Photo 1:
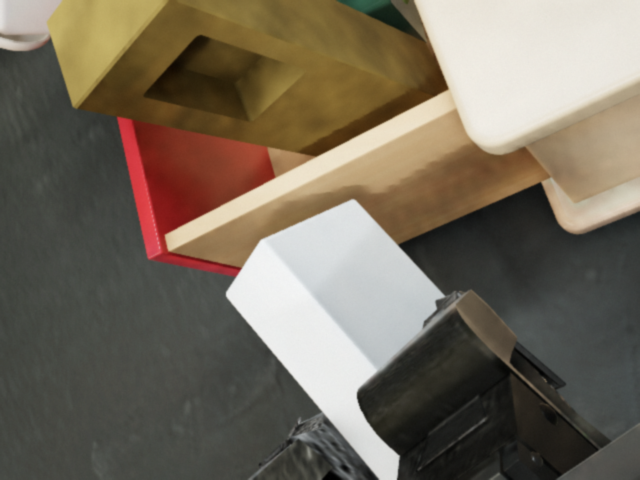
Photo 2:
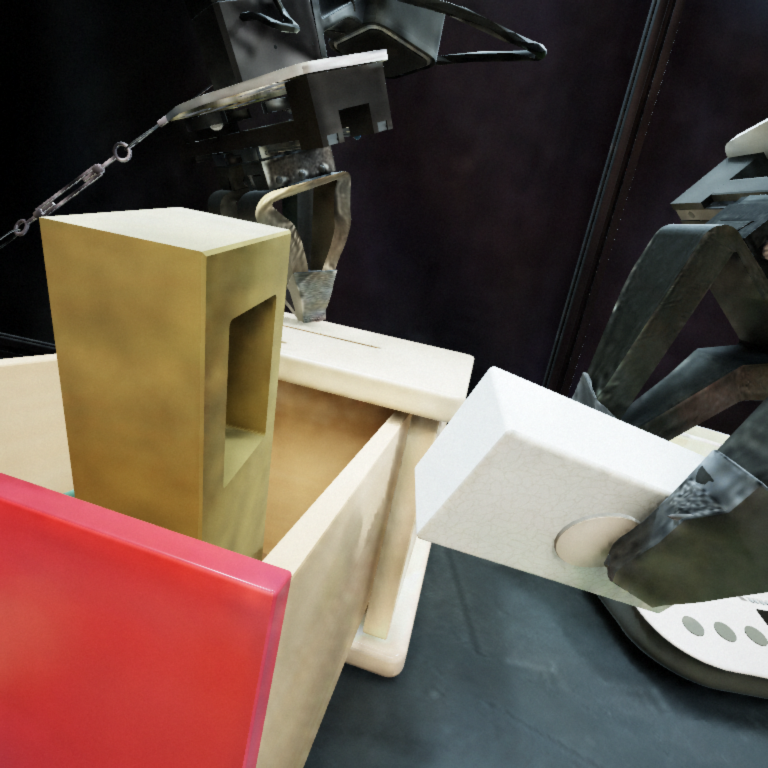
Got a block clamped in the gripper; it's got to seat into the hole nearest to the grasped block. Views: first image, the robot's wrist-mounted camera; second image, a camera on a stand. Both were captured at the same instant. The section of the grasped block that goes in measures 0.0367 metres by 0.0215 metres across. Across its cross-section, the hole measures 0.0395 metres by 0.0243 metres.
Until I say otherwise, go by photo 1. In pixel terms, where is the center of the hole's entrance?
(228, 82)
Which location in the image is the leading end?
(291, 244)
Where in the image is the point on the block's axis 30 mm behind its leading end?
(372, 335)
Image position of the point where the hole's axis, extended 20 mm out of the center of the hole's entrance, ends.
(253, 144)
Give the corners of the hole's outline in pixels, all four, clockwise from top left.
(198, 33), (307, 70), (251, 122), (141, 96)
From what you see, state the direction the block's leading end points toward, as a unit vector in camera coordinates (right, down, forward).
[-0.65, -0.72, 0.24]
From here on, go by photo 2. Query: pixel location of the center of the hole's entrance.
(250, 389)
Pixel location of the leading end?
(452, 452)
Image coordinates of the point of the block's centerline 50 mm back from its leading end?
(631, 518)
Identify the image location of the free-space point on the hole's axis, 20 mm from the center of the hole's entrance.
(335, 408)
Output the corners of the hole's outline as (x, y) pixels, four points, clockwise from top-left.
(229, 320), (276, 293), (265, 436), (223, 490)
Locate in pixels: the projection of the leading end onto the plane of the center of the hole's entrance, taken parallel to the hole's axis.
(245, 403)
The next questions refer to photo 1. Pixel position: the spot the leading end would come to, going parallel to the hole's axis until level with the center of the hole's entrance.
(228, 91)
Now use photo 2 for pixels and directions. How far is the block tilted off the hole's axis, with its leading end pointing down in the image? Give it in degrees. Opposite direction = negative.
-7
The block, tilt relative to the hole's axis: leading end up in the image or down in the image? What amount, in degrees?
Up, 7 deg
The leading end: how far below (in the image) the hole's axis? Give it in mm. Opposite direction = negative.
3.5
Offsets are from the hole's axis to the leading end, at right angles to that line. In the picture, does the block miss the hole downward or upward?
It misses downward in the picture.
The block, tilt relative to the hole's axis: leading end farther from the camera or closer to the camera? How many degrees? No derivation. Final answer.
Closer, 18 deg
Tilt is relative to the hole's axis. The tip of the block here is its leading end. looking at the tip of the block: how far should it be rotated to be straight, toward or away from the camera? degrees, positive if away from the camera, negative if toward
+18°
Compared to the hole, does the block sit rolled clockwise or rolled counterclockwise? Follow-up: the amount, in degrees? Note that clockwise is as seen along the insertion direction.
Counterclockwise, 11 deg
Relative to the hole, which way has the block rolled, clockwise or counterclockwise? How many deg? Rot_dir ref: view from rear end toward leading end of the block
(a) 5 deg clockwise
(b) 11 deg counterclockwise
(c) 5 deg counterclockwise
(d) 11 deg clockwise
b
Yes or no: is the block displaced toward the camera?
Yes
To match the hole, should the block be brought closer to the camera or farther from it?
Farther
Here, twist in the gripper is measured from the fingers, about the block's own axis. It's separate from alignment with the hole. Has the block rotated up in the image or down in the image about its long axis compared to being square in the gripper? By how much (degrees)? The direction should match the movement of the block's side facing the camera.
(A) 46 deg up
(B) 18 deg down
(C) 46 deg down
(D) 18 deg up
B
